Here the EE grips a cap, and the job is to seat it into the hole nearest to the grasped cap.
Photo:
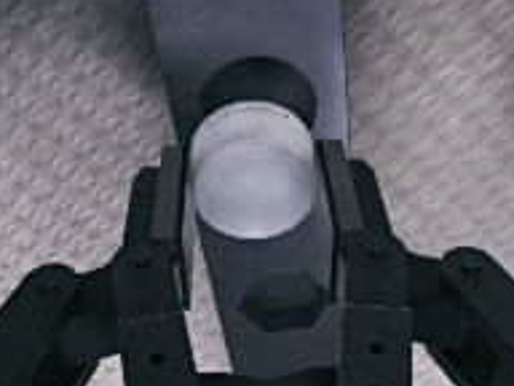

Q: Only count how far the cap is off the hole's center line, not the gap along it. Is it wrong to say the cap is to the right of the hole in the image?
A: Yes
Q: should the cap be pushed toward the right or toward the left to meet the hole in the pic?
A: toward the right
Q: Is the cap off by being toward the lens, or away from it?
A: Away from the lens, 7.0 mm.
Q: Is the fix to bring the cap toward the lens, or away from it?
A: Toward the lens, 7.0 mm.
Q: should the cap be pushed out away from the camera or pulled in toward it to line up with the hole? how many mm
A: pulled in toward the camera, 7.0 mm
